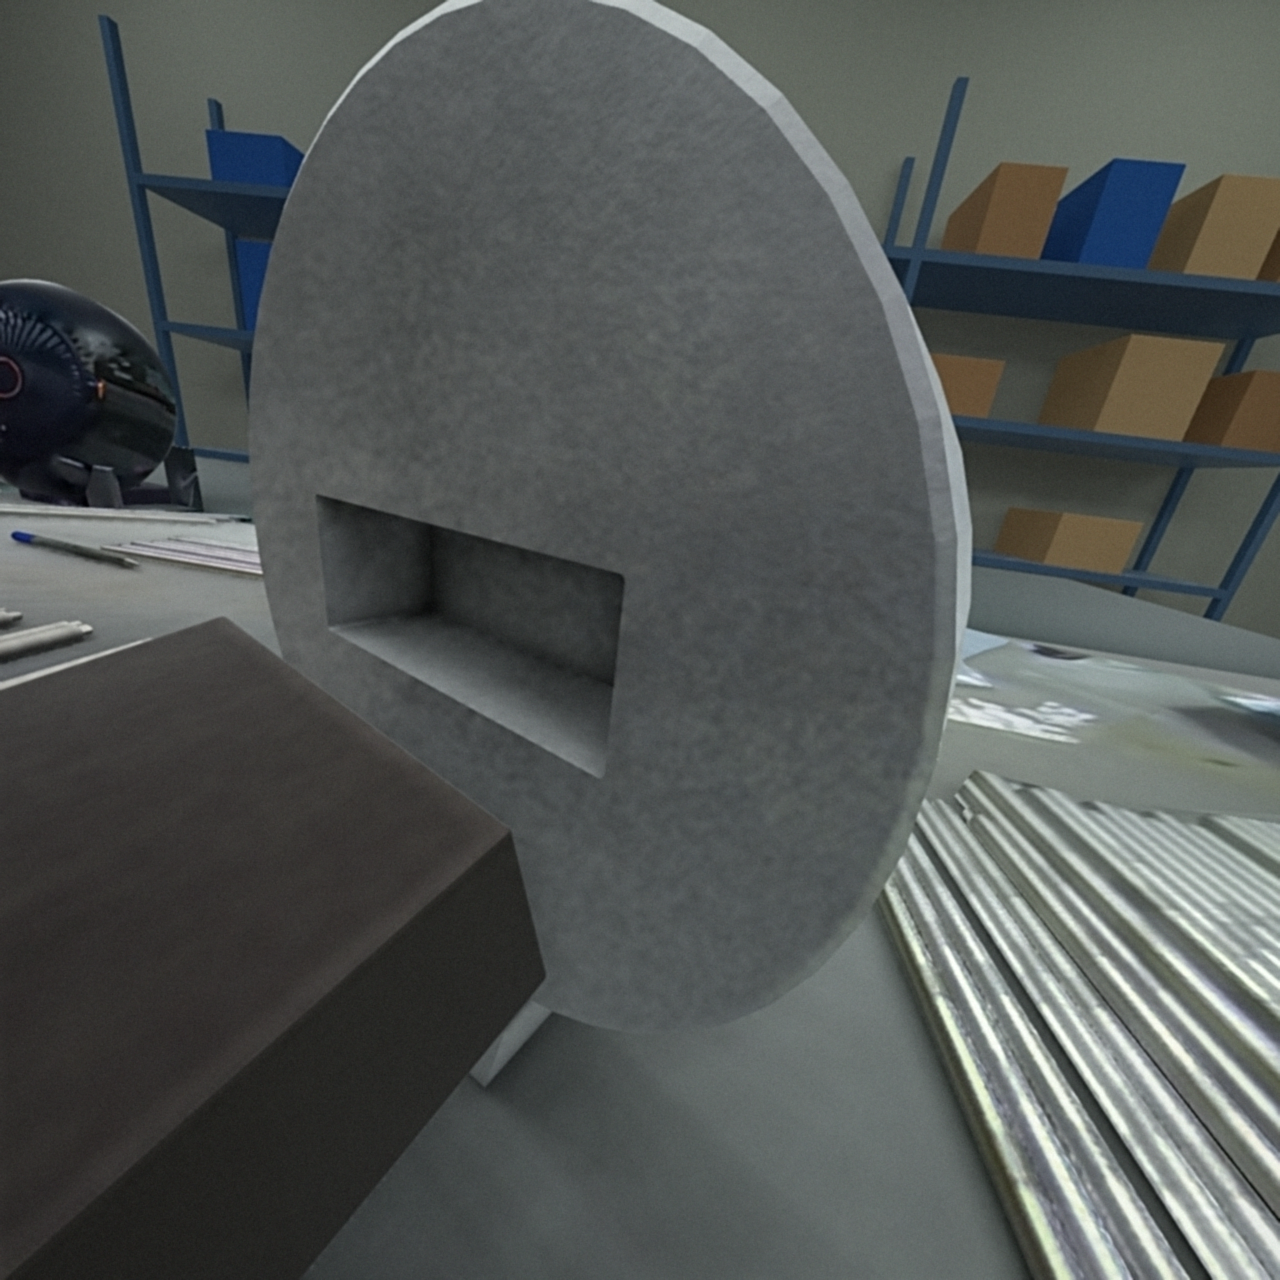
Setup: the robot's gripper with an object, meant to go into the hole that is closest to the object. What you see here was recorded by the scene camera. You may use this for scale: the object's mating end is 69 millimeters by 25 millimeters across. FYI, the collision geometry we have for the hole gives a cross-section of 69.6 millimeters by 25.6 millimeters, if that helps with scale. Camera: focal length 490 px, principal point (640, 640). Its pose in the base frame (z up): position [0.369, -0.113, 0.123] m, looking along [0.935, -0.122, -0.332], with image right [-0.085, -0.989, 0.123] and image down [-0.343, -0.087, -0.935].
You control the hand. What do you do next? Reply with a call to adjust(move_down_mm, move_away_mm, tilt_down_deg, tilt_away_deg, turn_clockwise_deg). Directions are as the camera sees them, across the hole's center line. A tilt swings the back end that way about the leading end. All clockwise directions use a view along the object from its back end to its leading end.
adjust(-17.9, -4.3, -12, -8, -1)
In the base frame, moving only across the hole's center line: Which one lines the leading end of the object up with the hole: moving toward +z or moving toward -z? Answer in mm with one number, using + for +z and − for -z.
17.9
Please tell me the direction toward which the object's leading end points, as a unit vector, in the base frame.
[0.73, -0.64, 0.25]
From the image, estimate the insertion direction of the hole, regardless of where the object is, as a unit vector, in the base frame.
[0.76, -0.65, 0.00]
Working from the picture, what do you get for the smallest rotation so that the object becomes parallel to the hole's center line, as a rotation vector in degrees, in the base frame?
[9, 11, 1]
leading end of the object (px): (358, 762)
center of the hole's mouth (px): (432, 610)
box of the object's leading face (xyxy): [224, 613, 550, 976]
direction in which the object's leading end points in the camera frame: [0.60, -0.43, 0.68]
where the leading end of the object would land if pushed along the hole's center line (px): (451, 726)
